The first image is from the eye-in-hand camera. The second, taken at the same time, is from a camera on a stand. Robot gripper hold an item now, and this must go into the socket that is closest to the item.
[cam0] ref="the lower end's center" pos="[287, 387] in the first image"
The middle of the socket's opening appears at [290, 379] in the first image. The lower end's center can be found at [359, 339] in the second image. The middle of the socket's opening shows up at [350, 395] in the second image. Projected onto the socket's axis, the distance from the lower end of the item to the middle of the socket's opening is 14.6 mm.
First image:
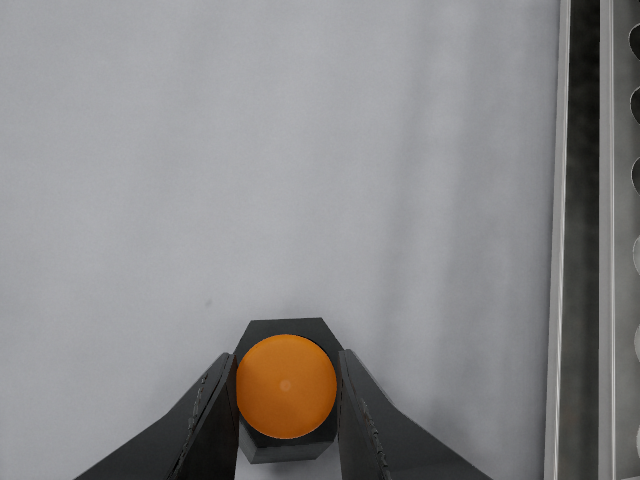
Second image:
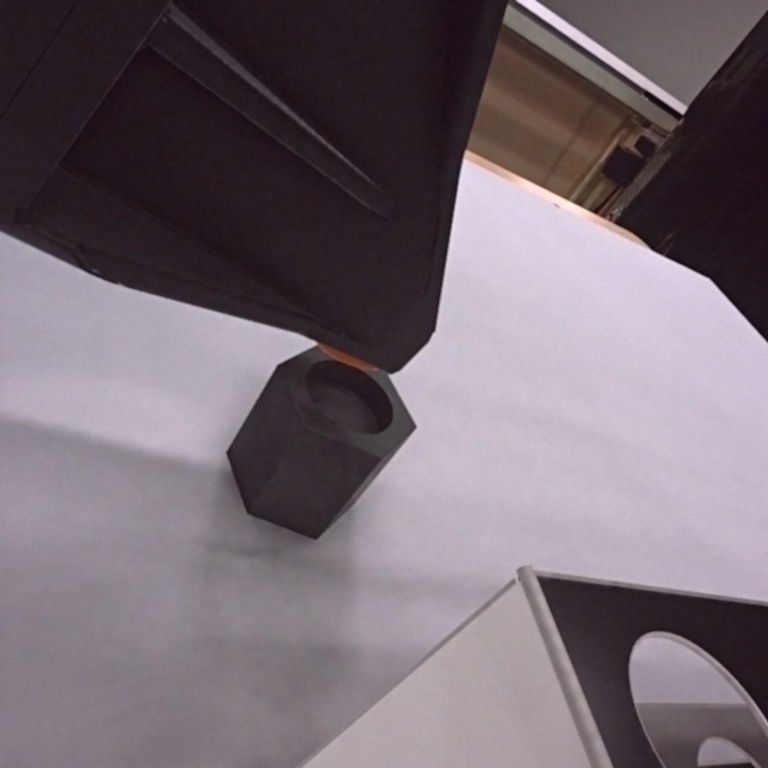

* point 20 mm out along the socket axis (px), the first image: [300, 357]
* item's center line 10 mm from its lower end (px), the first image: [285, 385]
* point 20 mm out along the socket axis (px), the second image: [396, 331]
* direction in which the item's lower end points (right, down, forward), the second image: [-0.29, 0.78, 0.56]
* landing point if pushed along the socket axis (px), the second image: [328, 386]
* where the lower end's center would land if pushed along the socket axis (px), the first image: [281, 401]
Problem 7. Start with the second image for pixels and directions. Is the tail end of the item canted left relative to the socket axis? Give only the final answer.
yes
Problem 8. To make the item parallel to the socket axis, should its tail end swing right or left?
right
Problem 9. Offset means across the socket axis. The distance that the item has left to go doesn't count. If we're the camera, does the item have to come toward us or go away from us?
away from us
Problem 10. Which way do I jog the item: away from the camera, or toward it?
away
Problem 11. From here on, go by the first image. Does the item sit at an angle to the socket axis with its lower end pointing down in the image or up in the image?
up
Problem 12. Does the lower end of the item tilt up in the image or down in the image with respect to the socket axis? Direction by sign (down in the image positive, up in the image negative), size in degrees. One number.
-10
